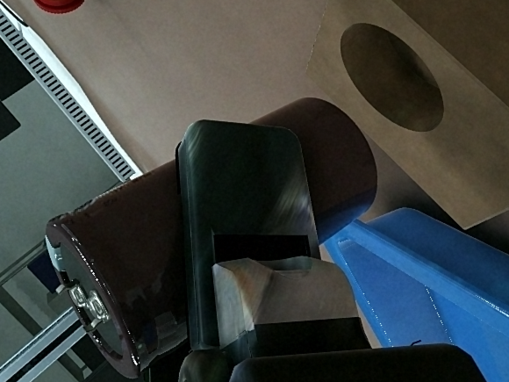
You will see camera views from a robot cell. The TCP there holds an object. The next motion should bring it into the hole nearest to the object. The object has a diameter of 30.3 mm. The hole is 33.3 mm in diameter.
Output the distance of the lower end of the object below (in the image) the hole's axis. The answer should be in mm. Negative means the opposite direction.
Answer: 4.1
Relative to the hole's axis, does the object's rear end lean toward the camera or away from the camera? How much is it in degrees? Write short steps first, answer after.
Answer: If it were straight, the object would be seen about 70° from end-on
It's seen about 52° from end-on
Its rear end leans 70 - 52 = 18° toward the camera, so its leading end points away from the camera
So: Toward, 18°
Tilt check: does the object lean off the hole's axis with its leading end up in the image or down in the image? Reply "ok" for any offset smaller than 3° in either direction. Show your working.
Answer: Leading end at [328, 156]
50 mm back along its center line: [139, 269]
If it were straight, that would be at [157, 312]
The difference has a component of 42.3 px up in the image
At about 5.24 px/mm, that's 42.3 / 5.24 = 8.1 mm
Its rear end leans asin(8.1 / 50) = 9° that way, so its leading end points down in the image
So: Down
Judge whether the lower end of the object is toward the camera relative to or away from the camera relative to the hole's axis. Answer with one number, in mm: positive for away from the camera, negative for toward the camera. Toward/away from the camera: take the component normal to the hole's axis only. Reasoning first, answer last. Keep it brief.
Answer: Leading end at [328, 156], hole at [388, 79]
Gap along the axis ≈ 26.4 mm
Pushed straight in, it lands at [402, 89]
Its miss has a component of 3.2 px toward the camera
Scale that way ≈ 2.06 px/mm
Offset = 3.2 / 2.06 = 1.6 mm
So: -1.6
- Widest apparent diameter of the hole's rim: 134 px
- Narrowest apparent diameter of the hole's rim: 68 px
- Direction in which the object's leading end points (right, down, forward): [0.72, -0.38, 0.58]
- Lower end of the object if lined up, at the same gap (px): [315, 145]
